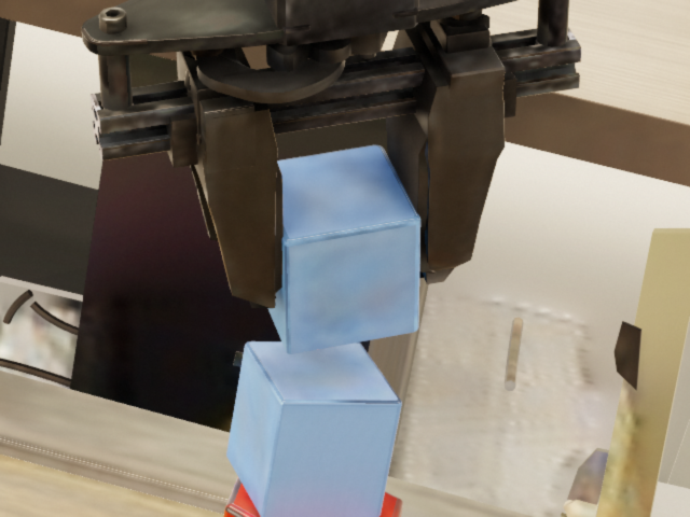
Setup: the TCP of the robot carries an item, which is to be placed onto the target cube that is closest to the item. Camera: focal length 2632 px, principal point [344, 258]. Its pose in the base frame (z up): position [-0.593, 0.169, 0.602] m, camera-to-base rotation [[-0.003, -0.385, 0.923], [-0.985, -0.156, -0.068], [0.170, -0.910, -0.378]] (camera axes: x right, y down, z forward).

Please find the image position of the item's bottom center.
[335, 302]
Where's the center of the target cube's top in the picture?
[323, 370]
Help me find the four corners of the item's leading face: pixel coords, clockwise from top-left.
[252, 273], [381, 251], [421, 331], [287, 355]
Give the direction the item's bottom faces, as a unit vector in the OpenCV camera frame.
[0.00, 0.80, 0.60]
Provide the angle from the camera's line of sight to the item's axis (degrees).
52 degrees
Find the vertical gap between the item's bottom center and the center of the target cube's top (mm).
16 mm
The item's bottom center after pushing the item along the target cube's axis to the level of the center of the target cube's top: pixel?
[322, 369]
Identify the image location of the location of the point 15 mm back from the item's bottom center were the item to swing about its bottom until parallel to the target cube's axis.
[347, 238]
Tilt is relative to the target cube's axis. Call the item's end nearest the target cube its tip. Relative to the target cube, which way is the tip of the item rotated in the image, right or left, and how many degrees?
Right, 9 degrees
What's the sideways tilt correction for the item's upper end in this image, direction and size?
Right, 9°
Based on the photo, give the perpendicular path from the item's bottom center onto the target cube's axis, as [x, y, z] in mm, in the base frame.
[-0.4, 0.0, 0.0]
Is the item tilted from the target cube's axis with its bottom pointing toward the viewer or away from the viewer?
away
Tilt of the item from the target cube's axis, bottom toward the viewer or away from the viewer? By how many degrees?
away, 15 degrees
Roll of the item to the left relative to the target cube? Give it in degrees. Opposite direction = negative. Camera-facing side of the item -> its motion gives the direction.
1
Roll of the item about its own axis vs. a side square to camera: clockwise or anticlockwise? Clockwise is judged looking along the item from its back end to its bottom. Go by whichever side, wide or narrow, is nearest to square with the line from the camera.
anticlockwise
